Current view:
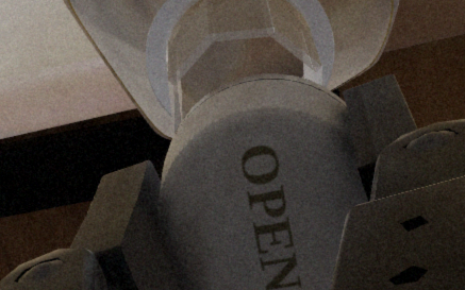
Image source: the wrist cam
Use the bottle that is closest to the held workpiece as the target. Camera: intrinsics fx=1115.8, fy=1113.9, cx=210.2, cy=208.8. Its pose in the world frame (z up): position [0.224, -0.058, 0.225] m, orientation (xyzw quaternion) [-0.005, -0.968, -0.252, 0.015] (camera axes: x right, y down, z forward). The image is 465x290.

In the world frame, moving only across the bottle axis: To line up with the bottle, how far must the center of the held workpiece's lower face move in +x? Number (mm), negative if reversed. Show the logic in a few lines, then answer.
Move right ≈ -1.7 mm, along [-0.99, -0.16, 0.00]
Move away from the camera ≈ -5.4 mm, along [-0.16, 0.99, 0.00]
x: -1.7 × -0.99 + -5.4 × -0.16 = 2.5 mm
=> 2.5
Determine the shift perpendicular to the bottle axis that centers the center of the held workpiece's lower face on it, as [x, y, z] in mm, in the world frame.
[2.6, -5.1, 0.0]
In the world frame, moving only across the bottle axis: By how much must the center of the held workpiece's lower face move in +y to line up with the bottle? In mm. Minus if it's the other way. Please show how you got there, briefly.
Move right ≈ -1.7 mm, along [-0.99, -0.16, 0.00]
Move away from the camera ≈ -5.4 mm, along [-0.16, 0.99, 0.00]
y: -1.7 × -0.16 + -5.4 × 0.99 = -5.1 mm
=> -5.1
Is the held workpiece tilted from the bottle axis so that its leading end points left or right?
Right
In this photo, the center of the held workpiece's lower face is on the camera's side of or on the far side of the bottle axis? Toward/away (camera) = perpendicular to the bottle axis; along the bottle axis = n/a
Far side
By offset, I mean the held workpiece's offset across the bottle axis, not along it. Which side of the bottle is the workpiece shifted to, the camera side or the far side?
The far side, 5.4 mm.
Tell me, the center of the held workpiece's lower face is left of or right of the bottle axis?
Right
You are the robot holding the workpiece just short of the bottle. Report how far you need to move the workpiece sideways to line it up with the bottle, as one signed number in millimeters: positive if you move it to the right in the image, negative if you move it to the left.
-1.7 mm
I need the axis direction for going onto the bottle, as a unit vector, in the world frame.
[0.00, 0.00, -1.00]
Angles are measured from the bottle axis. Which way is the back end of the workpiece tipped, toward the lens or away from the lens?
Toward the lens
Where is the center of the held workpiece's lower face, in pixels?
(269, 176)
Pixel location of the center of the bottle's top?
(246, 103)
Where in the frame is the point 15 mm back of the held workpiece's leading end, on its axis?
(270, 207)
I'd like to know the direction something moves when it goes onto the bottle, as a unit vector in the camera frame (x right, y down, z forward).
[-0.03, -0.49, 0.87]
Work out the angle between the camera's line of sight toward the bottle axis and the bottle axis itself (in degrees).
24
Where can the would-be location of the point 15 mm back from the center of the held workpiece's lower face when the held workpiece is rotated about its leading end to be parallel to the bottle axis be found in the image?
(278, 227)
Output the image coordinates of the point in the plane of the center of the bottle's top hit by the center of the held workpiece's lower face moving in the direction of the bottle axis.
(262, 132)
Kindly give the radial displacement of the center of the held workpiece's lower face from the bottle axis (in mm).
5.7
